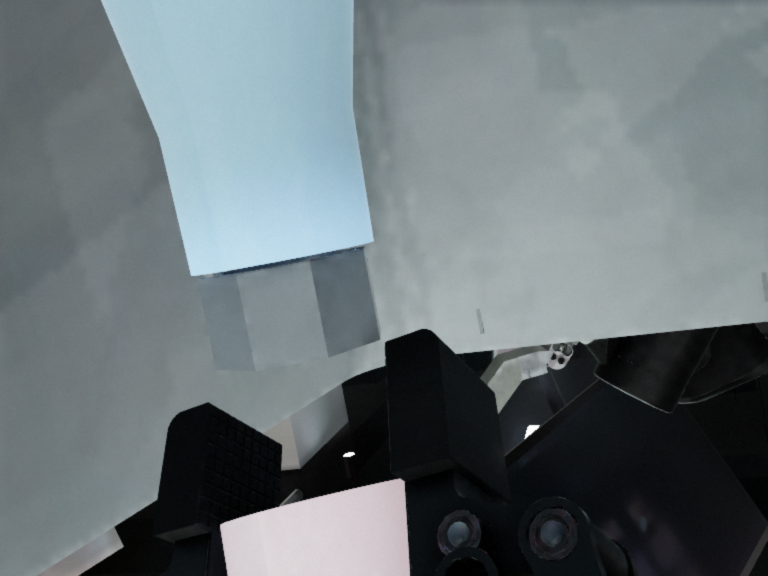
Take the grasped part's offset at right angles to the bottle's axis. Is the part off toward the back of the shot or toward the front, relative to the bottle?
Toward the front
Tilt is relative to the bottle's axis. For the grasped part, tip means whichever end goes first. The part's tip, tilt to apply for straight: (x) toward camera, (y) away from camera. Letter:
x
